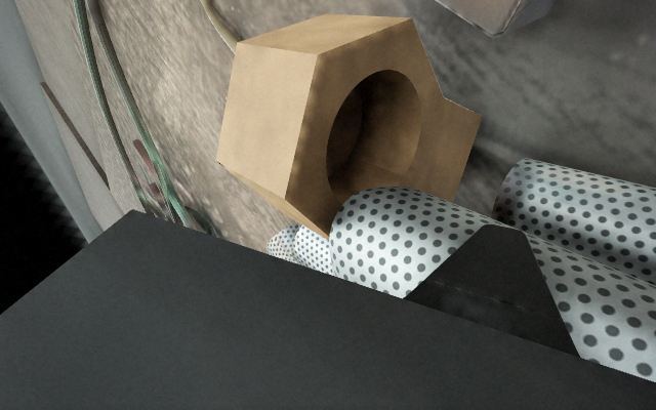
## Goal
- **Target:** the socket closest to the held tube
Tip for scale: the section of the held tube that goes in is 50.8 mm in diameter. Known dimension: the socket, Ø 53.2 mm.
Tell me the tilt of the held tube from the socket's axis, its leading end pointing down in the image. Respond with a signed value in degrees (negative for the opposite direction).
-0.9

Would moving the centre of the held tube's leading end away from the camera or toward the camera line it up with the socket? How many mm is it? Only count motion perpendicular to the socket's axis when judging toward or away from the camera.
14.0 mm toward

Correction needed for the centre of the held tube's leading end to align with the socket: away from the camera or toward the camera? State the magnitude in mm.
14.0 mm toward

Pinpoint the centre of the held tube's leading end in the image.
(367, 236)

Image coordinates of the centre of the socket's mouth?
(378, 143)

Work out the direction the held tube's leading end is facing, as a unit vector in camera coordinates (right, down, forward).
[-0.67, -0.36, 0.65]

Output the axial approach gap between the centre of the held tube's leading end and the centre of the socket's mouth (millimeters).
3.0

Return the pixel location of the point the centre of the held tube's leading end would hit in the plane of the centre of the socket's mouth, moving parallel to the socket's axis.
(361, 233)

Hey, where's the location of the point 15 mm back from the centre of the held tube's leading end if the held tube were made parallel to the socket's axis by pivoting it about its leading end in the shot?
(396, 251)
